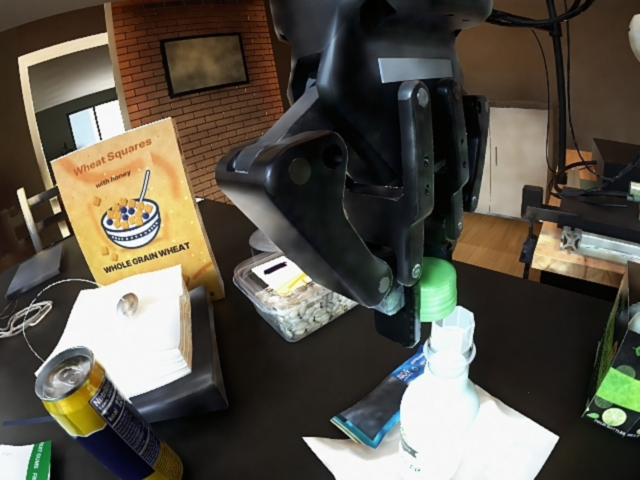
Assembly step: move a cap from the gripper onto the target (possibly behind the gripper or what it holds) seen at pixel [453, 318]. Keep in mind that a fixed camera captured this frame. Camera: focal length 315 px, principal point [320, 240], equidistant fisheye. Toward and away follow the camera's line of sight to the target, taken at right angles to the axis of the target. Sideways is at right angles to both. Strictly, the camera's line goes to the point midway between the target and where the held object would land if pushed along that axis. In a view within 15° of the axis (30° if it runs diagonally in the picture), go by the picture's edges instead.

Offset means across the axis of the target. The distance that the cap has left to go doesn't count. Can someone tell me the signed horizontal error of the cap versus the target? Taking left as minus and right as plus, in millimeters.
-12 mm
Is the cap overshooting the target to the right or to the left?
left
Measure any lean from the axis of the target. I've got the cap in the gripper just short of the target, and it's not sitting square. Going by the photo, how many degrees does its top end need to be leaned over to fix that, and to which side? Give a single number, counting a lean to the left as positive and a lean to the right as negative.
-3.0°
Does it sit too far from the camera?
Yes.
